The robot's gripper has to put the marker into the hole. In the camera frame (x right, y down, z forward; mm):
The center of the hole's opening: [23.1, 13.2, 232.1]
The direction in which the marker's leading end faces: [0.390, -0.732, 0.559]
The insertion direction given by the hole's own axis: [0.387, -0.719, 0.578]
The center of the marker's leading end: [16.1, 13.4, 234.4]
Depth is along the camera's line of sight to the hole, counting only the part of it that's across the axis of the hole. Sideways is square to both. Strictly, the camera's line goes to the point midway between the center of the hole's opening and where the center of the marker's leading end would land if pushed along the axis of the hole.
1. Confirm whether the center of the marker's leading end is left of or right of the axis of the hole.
Left
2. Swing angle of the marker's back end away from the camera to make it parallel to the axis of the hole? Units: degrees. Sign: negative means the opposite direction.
-1
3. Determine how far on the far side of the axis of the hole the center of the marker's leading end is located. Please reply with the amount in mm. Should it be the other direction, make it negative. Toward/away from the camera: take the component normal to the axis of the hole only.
3.2
